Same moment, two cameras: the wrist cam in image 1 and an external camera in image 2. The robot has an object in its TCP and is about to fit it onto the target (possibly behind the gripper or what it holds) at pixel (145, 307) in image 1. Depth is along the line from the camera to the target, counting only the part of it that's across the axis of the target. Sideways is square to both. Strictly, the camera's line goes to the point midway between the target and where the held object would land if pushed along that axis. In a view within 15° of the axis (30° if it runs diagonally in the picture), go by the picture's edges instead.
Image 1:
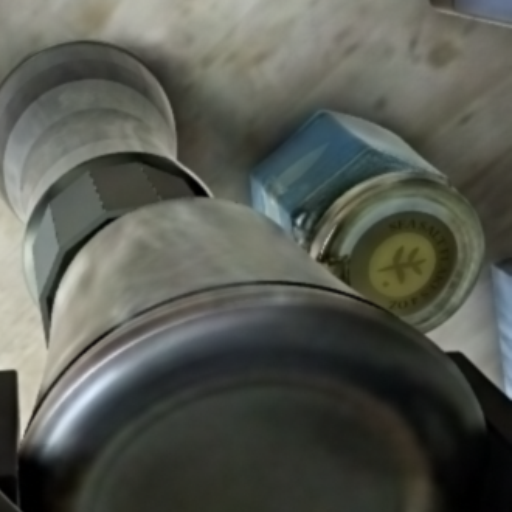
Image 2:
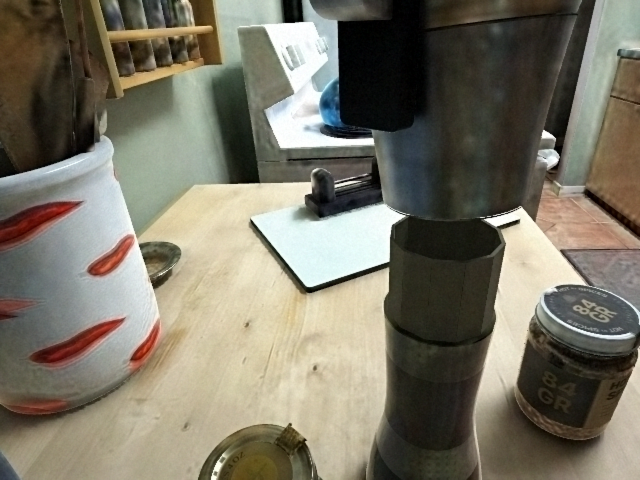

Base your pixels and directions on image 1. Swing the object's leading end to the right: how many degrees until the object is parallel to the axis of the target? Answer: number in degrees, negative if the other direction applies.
-3

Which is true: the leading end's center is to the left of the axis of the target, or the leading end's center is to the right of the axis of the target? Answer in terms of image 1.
right

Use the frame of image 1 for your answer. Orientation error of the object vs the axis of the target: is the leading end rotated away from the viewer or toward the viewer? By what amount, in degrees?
toward, 4°

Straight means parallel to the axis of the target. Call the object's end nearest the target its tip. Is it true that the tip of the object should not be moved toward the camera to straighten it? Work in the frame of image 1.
Yes

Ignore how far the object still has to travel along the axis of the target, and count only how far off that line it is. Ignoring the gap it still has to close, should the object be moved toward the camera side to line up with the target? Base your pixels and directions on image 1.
No
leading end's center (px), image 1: [182, 321]
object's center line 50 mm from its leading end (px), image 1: [234, 475]
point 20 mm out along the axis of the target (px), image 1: [160, 344]
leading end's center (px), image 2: [452, 195]
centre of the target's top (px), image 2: [445, 233]
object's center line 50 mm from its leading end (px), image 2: [456, 38]
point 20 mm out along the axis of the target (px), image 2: [450, 185]
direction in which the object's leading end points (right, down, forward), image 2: [0.11, 0.91, 0.40]
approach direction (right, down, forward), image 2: [0.06, 0.88, 0.48]
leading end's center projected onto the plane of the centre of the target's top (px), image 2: [447, 240]
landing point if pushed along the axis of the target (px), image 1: [166, 289]
